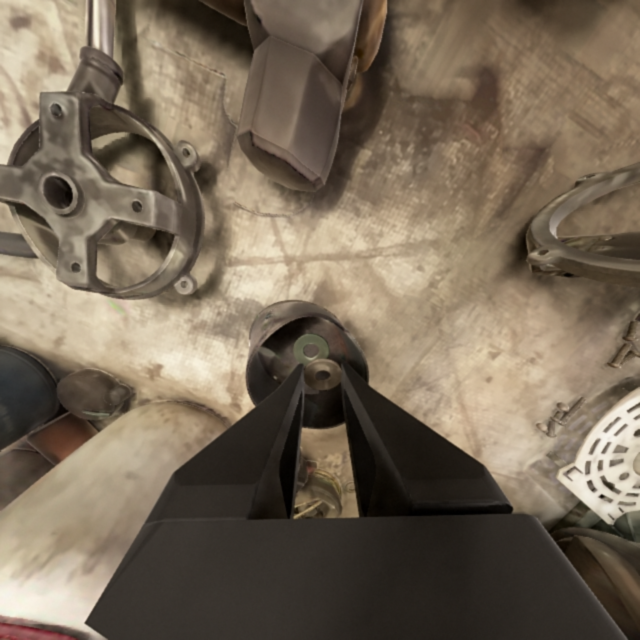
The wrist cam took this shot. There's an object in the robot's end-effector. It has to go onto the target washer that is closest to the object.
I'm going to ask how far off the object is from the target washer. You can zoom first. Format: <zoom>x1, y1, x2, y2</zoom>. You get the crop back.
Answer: <zoom>270, 330, 380, 440</zoom>
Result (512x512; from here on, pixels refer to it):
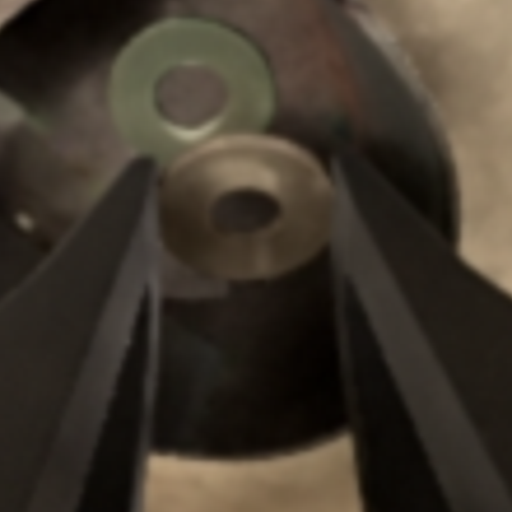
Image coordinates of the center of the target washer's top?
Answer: [192, 98]
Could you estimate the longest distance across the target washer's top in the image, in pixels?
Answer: 170 px
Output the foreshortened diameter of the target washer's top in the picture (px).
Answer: 154 px
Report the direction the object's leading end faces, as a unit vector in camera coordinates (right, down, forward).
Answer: [-0.02, -0.49, 0.87]
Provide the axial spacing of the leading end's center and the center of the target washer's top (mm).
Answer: 26.4 mm
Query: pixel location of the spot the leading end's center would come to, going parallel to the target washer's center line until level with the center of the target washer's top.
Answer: [242, 109]
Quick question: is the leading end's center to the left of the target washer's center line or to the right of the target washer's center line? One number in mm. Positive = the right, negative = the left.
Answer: 7.8
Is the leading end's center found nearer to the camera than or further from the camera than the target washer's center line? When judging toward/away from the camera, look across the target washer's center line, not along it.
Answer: further
